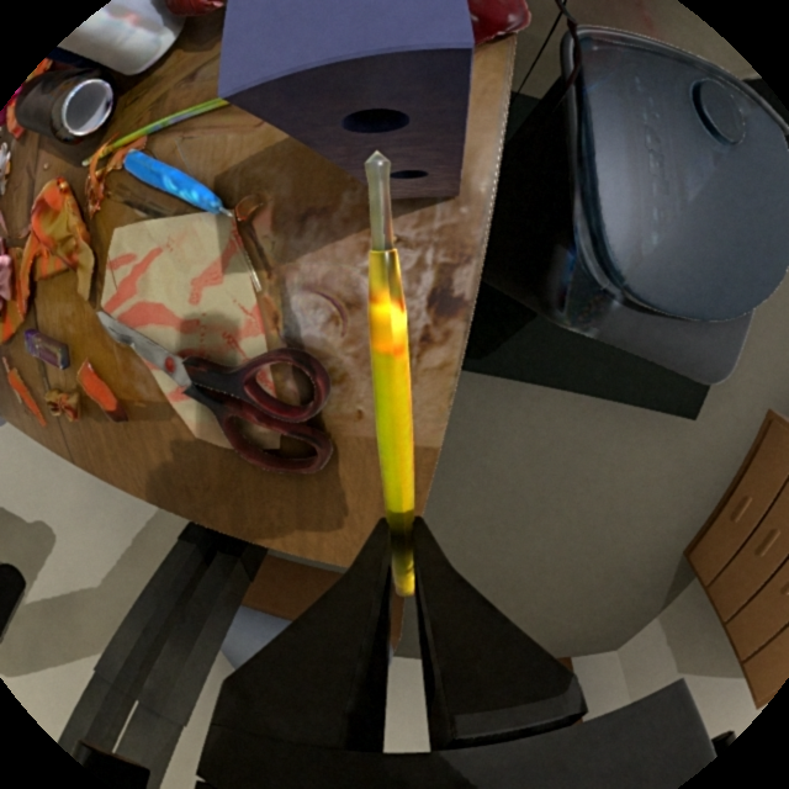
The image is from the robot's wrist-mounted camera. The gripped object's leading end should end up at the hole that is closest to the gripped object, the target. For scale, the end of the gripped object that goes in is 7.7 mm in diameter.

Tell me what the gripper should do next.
Swing the gripped object's rear end 9° towards the camera, pivoting on its leading end. Move the gripped object 2.8 mm away from the camera. Then slide it straight in.
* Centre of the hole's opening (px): (375, 122)
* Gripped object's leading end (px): (376, 150)
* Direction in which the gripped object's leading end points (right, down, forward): [-0.05, -0.84, -0.55]
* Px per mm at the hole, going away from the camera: 1.9
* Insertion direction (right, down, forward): [-0.05, -0.91, -0.41]
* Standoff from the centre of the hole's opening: 6.9 mm
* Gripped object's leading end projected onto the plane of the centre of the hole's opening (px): (374, 116)
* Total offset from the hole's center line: 2.8 mm
